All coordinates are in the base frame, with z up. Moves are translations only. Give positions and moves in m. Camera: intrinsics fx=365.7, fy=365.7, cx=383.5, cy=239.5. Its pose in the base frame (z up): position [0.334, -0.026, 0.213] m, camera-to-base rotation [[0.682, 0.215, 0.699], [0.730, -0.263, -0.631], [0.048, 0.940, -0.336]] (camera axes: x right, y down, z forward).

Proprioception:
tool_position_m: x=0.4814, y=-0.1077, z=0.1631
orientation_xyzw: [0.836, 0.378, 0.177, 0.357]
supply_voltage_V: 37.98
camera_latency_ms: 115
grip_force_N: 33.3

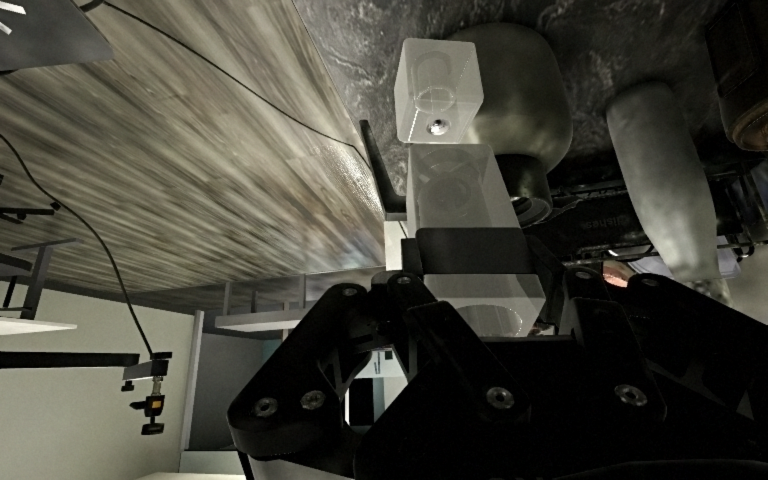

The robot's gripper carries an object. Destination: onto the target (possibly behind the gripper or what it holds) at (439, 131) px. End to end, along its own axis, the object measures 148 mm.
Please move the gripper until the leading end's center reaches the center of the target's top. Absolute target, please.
x=0.4813, y=-0.1084, z=0.1296
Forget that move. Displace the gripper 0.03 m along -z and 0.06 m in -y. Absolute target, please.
x=0.4814, y=-0.1677, z=0.1331
